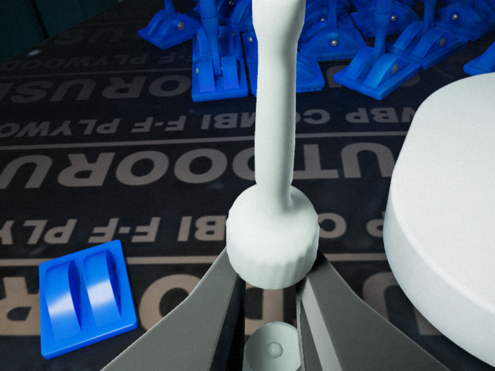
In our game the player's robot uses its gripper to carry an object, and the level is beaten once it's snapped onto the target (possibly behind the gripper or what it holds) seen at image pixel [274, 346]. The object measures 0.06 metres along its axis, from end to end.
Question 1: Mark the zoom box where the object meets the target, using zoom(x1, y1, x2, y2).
zoom(150, 60, 450, 360)
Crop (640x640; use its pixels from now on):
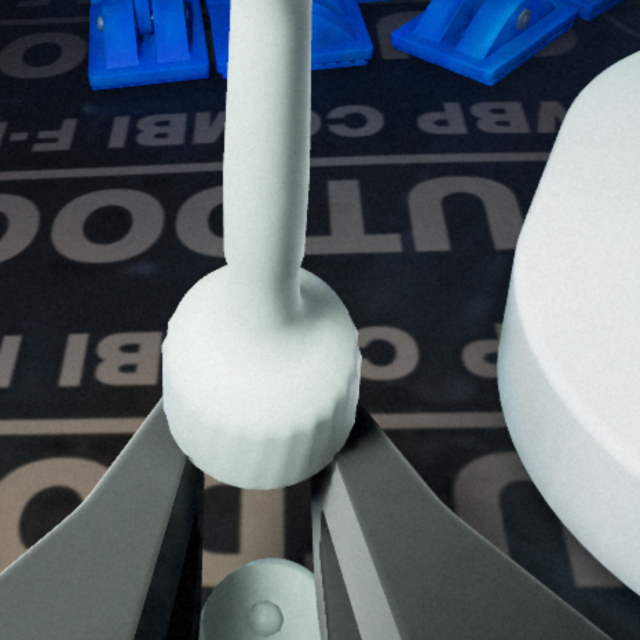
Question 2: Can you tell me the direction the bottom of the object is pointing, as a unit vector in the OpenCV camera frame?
[0.03, 0.53, 0.85]
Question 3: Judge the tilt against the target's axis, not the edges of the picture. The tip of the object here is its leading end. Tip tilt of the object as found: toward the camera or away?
As found, the tip is tilted 15.6° away from the camera.
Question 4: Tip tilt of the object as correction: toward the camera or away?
As correction, the tip should be tilted 15.6° toward the camera.
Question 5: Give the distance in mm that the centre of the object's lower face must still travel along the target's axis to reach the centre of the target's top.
26.3 mm
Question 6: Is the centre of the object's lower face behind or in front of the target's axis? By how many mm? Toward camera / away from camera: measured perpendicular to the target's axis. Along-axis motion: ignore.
Behind, 7.4 mm
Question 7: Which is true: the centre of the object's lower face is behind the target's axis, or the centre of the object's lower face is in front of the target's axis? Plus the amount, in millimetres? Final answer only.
Behind, 7.4 mm
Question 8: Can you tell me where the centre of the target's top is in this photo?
[264, 611]
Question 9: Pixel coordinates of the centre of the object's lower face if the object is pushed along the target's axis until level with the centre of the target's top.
[269, 550]
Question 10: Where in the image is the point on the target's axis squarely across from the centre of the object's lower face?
[252, 463]
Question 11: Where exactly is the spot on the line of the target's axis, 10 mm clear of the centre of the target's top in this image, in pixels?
[260, 561]
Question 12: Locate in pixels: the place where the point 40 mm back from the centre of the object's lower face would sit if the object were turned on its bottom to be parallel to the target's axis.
[233, 15]
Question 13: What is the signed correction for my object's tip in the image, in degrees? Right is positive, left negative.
2.2°
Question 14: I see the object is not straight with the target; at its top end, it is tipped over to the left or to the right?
It is tipped to the right.
